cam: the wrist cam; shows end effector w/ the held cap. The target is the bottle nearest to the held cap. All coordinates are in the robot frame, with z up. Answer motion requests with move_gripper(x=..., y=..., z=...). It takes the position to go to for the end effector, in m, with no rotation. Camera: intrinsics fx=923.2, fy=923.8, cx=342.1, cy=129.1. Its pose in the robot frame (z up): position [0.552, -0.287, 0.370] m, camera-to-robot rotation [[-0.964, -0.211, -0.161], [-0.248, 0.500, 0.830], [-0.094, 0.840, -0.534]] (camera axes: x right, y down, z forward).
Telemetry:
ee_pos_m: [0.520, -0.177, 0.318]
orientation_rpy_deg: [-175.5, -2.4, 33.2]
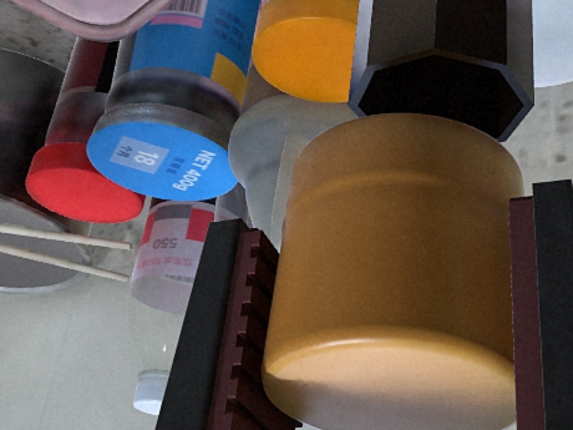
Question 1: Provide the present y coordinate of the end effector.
-0.177
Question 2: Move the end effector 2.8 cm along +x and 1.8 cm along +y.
move_gripper(x=0.548, y=-0.159, z=0.318)
